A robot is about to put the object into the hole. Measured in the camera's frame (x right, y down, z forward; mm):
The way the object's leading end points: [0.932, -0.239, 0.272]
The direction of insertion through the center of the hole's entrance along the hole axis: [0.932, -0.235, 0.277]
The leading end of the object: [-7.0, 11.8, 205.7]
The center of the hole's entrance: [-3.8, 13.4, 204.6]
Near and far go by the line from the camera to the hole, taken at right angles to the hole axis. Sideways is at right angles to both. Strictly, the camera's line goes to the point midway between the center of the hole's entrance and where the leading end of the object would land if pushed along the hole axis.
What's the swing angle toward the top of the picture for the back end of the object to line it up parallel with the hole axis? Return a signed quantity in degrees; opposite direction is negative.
0
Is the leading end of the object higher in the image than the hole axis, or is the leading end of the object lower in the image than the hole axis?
higher
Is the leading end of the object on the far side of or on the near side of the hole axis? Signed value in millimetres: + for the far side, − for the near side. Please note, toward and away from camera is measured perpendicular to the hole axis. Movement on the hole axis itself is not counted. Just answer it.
1.7
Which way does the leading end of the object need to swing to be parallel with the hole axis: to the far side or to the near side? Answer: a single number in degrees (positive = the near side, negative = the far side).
0
